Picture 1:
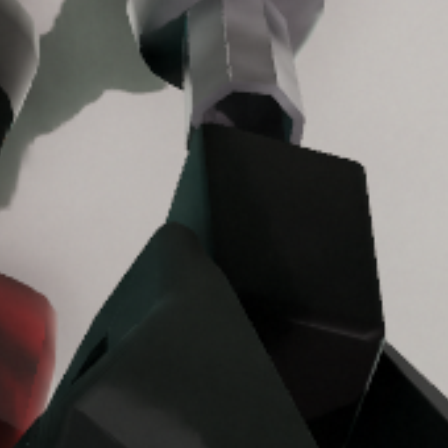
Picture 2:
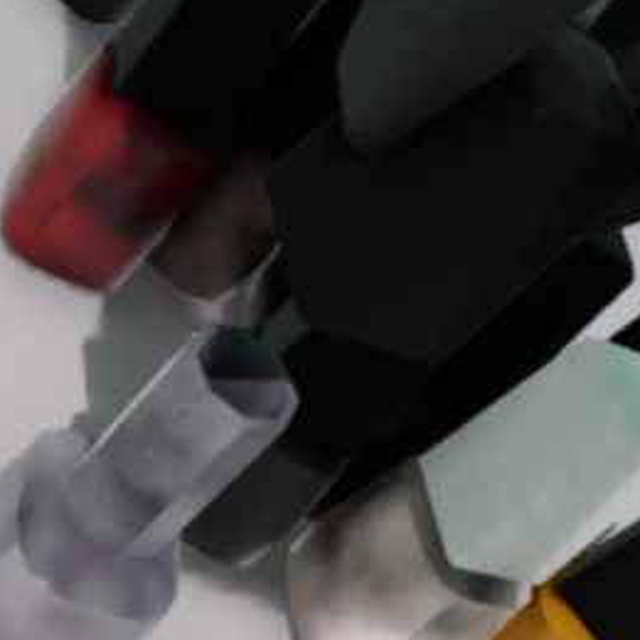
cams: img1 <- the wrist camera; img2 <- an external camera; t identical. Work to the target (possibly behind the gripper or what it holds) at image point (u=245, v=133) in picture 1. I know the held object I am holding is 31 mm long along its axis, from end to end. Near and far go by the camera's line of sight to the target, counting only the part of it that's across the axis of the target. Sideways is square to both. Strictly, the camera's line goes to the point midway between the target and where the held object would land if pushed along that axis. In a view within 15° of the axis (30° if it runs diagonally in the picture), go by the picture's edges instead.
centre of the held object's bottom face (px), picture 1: [257, 220]
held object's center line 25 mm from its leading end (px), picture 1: [271, 352]
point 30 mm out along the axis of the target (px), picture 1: [262, 279]
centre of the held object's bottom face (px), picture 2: [352, 268]
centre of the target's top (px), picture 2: [243, 376]
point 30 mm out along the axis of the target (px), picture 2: [411, 201]
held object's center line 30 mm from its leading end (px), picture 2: [569, 80]
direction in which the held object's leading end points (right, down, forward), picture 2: [-0.61, 0.52, 0.59]
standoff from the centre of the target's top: 20 mm
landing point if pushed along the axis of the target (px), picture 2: [244, 379]
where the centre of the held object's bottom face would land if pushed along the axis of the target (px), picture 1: [246, 129]
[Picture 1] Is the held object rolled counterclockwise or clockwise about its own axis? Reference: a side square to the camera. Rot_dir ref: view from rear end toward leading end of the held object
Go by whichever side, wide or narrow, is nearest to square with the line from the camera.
clockwise
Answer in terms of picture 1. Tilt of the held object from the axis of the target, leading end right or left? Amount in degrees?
right, 0.4°
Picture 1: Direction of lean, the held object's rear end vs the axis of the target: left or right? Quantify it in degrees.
left, 0.4°
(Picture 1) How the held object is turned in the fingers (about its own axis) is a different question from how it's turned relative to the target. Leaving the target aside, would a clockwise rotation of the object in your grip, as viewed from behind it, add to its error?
No
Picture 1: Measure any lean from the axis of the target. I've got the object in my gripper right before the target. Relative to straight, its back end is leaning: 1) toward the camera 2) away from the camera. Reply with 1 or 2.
1
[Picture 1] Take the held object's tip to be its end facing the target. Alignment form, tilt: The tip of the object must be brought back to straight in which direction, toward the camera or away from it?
The tip must be brought back 4.6° toward the camera.
